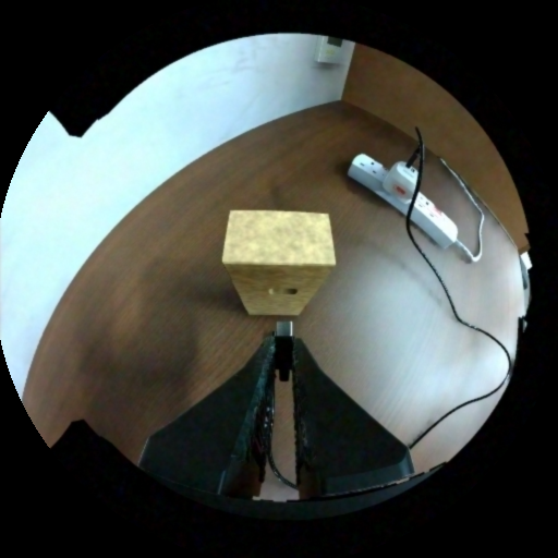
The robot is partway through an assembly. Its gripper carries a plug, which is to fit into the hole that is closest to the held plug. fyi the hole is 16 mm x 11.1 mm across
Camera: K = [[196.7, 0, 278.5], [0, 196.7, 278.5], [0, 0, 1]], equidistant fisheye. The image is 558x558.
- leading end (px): x=284, y=321
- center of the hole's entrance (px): x=283, y=291
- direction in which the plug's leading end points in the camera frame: [0.01, -0.96, 0.27]
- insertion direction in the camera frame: [0.00, -0.93, 0.36]
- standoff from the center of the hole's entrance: 17.6 mm
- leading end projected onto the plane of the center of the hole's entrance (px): x=284, y=289
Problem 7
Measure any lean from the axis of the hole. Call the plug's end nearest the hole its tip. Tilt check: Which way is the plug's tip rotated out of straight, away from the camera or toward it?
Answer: The tip is rotated 6° toward the camera.
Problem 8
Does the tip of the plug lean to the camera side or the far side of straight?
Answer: It leans to the camera side, by 6°.
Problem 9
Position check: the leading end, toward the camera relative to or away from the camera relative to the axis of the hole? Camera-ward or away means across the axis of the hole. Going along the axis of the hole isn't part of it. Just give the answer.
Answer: toward
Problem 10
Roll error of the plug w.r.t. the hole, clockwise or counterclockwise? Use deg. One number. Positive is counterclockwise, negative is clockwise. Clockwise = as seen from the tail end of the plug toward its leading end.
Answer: 15
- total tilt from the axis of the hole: 6°
